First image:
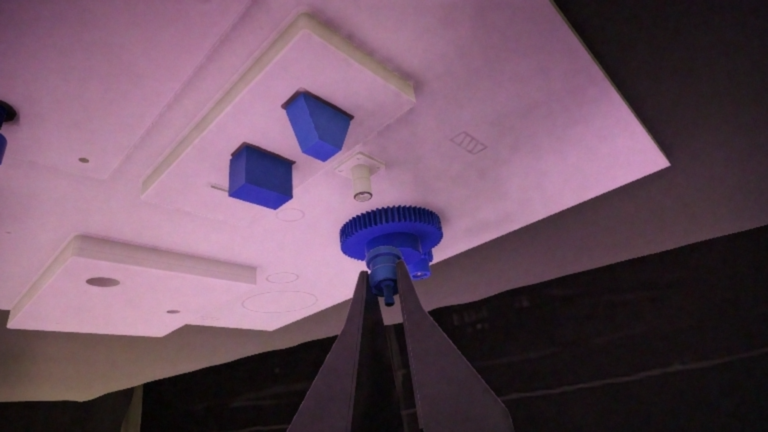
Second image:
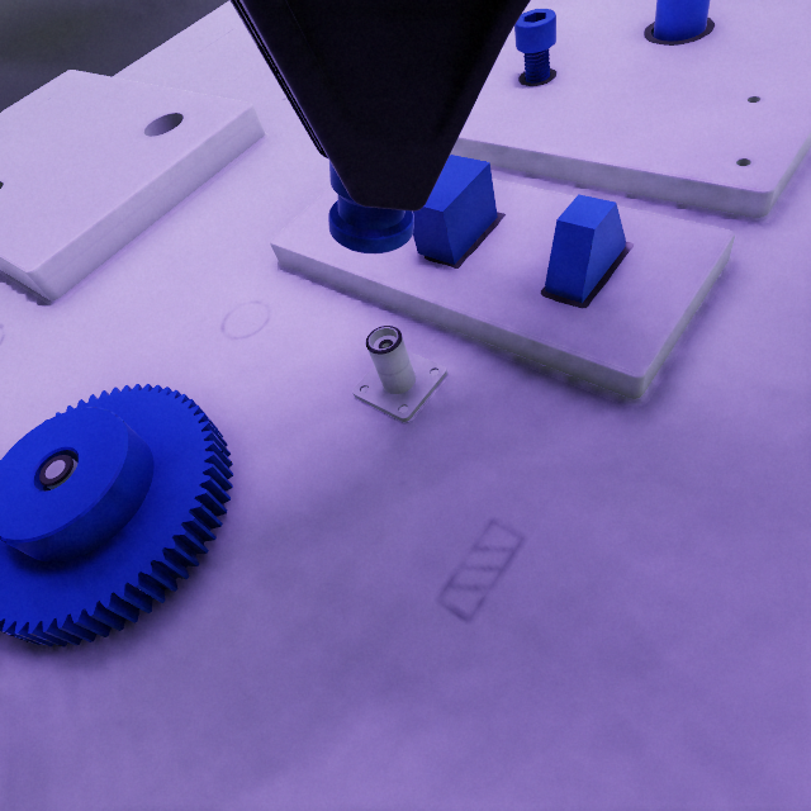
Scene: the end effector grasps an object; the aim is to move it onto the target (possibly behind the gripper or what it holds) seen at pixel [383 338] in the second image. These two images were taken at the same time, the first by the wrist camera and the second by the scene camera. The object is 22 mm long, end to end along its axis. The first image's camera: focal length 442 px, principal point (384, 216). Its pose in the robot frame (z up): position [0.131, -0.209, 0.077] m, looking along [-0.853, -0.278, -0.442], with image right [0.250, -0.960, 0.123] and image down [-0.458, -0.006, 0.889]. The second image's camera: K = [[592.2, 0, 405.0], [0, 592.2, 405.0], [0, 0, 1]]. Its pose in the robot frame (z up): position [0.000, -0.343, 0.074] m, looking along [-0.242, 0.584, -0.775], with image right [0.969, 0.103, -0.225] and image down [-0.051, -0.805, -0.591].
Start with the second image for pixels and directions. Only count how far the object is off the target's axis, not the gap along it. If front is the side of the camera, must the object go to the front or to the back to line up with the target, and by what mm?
To the back, 6 mm.
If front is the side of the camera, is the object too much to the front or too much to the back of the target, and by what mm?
Too much to the front, 6 mm.
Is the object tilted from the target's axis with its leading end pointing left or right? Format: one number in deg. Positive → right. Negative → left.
-16.2
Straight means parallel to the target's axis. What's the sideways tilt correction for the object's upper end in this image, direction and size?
Left, 16.2°
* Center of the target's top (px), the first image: (363, 197)
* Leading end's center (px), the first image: (383, 256)
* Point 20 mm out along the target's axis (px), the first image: (368, 238)
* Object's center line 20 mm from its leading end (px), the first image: (389, 299)
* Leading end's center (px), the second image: (371, 230)
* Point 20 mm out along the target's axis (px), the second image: (357, 269)
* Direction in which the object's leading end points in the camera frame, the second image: [-0.05, 0.65, 0.76]
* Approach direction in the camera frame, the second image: [0.22, 0.59, 0.77]
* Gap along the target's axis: 31 mm
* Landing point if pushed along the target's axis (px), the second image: (410, 348)
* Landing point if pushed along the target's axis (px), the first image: (374, 190)
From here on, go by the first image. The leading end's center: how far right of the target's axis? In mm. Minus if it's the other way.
5
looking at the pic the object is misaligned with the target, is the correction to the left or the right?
to the left
